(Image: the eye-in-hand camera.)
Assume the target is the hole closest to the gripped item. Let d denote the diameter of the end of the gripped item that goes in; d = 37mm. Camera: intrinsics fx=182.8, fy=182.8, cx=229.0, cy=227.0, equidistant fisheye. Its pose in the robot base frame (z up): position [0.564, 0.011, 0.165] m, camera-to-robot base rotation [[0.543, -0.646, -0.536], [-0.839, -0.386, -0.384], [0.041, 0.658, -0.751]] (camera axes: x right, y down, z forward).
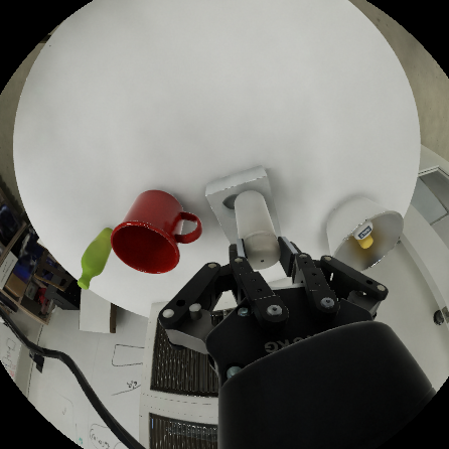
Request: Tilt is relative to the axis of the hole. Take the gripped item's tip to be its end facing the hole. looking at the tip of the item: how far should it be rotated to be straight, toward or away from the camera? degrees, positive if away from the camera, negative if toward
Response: +4°
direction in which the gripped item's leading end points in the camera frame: [-0.06, -0.71, 0.70]
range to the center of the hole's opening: 22.9 cm
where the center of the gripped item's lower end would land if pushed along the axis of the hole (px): (248,201)

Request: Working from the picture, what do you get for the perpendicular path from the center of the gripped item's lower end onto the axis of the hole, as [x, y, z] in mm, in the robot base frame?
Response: [-14.9, 8.2, 0.0]

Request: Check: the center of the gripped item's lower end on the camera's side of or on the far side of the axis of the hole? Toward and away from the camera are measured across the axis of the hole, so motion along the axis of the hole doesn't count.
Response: camera's side

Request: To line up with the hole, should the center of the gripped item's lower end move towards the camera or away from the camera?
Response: away
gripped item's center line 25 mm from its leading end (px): (252,215)

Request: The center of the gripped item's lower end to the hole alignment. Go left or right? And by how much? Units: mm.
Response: 16.3 mm left

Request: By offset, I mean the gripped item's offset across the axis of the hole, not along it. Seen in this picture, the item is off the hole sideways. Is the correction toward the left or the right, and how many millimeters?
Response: Toward the left, 16.3 mm

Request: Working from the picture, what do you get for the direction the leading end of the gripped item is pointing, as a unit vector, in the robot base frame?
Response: [0.05, 0.06, -1.00]
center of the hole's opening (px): (236,206)
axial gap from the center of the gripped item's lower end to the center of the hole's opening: 1.7 mm

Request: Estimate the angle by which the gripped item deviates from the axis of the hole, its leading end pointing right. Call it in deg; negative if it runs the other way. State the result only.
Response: 0

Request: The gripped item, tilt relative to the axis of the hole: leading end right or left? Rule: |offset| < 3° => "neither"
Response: neither
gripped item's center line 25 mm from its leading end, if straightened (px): (251,214)

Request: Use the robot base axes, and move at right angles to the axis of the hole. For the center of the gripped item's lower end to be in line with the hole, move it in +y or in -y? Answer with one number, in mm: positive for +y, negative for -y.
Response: +8.2
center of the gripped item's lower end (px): (249,202)
